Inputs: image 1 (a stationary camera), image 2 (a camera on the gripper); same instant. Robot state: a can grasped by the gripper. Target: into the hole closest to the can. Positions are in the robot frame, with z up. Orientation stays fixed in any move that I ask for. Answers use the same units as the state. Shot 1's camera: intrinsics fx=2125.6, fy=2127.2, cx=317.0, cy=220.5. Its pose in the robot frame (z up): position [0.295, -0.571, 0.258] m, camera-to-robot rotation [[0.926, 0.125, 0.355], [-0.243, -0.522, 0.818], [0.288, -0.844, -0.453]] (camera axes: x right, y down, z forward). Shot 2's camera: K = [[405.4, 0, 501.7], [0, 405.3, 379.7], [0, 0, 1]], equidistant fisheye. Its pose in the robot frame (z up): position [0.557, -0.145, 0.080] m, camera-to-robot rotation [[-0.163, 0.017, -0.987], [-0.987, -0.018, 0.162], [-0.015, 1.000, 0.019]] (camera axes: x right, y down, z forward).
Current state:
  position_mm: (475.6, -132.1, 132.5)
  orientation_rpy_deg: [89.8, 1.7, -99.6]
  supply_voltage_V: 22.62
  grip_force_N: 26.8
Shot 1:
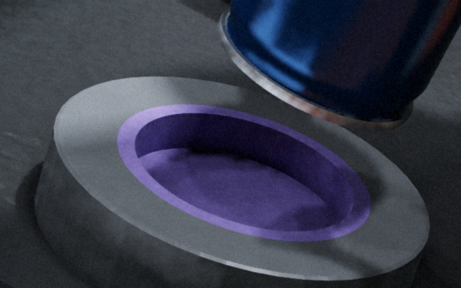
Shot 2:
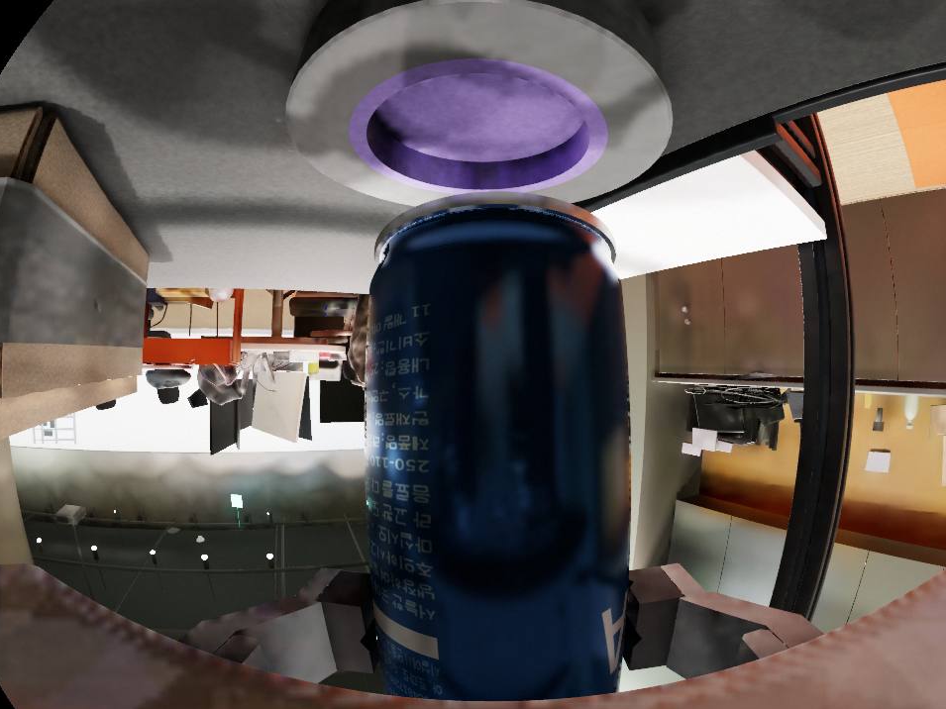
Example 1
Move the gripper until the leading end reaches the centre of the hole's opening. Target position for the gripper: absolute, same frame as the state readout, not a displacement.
(469.0, -125.6, 99.1)
